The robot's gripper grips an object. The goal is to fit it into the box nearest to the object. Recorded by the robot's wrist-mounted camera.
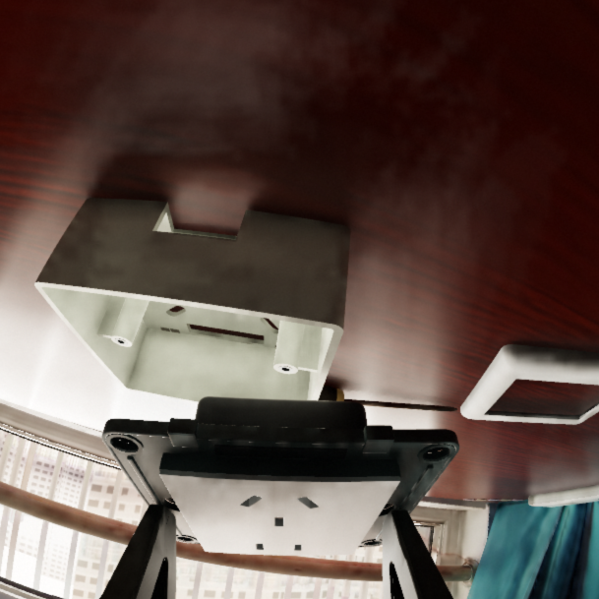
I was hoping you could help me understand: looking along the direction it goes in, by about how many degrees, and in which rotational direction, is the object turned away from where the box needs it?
2° counterclockwise
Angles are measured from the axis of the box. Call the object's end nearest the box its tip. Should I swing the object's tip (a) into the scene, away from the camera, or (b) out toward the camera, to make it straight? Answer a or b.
b
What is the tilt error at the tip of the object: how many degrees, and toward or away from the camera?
20° away from the camera
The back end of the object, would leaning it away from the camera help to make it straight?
Yes
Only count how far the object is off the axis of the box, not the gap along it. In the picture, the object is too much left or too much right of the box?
Too much right
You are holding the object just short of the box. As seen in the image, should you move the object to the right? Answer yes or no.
No
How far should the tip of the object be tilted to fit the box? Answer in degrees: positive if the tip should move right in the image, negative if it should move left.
+4°
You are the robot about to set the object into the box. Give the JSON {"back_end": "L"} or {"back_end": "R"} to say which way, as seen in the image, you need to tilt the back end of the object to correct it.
{"back_end": "L"}
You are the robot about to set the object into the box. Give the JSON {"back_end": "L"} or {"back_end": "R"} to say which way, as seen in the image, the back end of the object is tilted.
{"back_end": "R"}
